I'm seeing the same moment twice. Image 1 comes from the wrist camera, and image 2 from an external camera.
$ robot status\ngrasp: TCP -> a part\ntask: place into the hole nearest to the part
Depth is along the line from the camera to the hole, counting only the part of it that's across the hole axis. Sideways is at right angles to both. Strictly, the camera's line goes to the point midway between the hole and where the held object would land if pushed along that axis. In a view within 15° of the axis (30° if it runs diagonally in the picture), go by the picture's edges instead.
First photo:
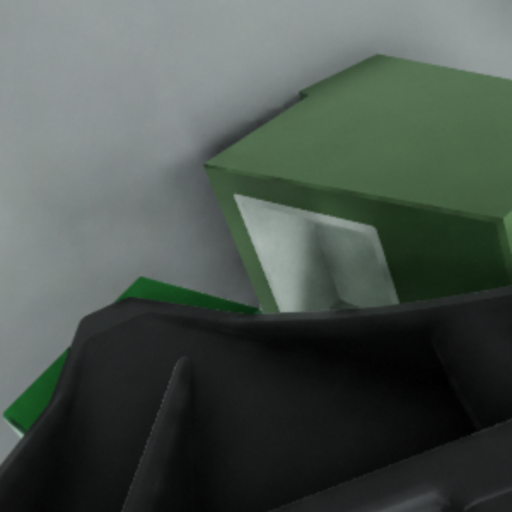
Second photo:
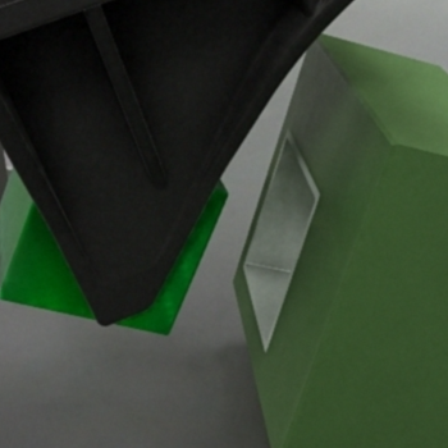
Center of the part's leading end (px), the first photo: (238, 358)
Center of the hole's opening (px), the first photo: (326, 294)
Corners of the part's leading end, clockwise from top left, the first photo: (140, 274), (260, 306), (347, 453), (222, 396)
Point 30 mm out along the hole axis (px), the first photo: (222, 382)
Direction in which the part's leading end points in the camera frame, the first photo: [0.65, -0.61, 0.45]
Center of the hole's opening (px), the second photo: (277, 234)
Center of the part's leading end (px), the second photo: (182, 229)
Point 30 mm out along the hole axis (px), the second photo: (158, 209)
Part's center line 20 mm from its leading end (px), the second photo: (103, 208)
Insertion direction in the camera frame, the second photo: [0.94, 0.21, 0.29]
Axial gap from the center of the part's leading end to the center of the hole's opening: 23.3 mm
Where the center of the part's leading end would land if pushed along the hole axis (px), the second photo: (273, 248)
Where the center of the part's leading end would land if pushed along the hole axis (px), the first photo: (316, 293)
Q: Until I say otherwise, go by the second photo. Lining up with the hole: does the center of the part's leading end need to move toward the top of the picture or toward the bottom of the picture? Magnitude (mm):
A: 3.5 mm up
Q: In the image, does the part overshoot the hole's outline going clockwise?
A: No.
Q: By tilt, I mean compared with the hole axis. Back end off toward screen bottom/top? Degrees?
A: Toward screen top, 3°
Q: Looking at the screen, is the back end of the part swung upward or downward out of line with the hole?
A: upward
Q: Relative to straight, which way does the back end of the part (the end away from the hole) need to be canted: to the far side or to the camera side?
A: Far side
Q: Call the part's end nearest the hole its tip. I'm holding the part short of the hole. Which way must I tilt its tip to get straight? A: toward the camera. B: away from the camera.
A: A
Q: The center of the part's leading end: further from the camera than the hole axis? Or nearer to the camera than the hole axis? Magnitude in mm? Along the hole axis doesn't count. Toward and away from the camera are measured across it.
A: 0.6 mm further
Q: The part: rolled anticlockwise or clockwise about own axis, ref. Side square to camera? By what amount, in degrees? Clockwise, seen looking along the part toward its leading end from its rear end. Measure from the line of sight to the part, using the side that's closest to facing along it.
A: 21° clockwise
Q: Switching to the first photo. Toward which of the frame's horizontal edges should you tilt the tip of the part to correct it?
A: Toward the bottom edge
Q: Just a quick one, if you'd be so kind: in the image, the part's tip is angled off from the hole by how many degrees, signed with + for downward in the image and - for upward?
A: -10°
